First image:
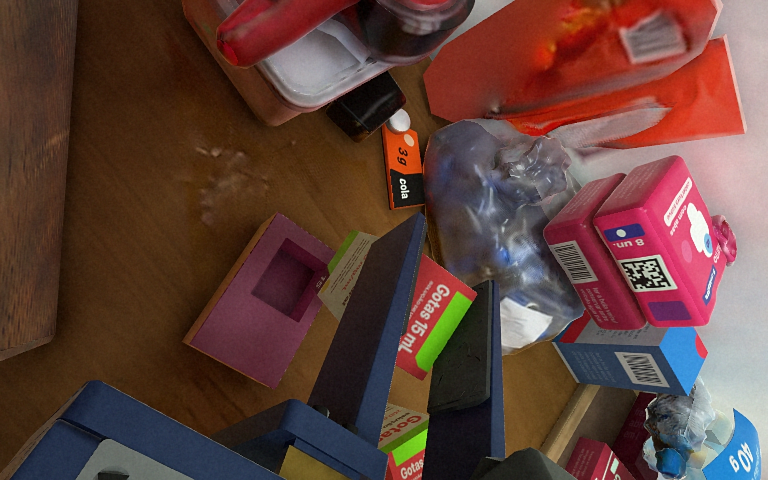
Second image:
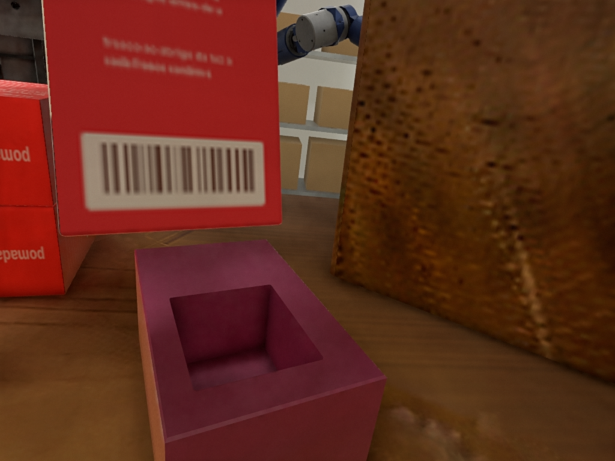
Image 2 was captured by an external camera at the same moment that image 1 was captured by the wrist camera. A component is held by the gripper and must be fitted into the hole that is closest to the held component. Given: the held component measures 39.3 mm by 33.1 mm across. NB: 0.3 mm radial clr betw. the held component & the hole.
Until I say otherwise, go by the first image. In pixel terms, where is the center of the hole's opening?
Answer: (292, 279)
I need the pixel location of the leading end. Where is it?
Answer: (356, 274)
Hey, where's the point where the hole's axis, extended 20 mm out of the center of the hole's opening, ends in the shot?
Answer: (303, 276)
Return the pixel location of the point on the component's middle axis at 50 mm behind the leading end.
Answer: (385, 293)
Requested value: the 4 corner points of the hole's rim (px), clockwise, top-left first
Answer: (286, 237), (330, 267), (298, 323), (250, 293)
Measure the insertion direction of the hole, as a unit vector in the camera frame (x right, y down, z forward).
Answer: [-0.49, 0.17, 0.85]
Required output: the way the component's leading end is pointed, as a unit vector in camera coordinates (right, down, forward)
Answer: [-0.32, -0.10, 0.94]
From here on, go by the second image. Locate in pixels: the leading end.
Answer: (168, 224)
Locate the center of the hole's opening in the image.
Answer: (240, 326)
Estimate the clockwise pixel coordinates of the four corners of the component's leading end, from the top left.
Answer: (58, 237), (78, 223), (223, 217), (283, 224)
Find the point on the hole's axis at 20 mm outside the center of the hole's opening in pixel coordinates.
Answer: (244, 264)
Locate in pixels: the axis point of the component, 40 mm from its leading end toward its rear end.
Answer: (157, 16)
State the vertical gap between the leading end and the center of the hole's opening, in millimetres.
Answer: 37.6 mm
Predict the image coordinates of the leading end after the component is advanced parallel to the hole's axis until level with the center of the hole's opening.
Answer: (170, 372)
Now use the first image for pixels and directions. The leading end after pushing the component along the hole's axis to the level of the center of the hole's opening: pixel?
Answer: (329, 280)
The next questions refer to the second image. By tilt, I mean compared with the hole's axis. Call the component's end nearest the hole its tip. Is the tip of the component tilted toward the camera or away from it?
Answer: toward
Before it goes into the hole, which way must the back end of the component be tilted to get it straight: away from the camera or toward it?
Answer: The back end must be tilted 18° toward the camera.
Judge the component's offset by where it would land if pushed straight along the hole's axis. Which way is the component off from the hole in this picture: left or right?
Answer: left
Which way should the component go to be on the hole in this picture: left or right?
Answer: right
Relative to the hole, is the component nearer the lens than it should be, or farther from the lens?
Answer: Nearer
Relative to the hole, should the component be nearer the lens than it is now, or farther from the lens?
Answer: Farther
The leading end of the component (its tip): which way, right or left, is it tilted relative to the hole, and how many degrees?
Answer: Right, 4°
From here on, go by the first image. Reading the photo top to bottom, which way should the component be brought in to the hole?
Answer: Toward the top
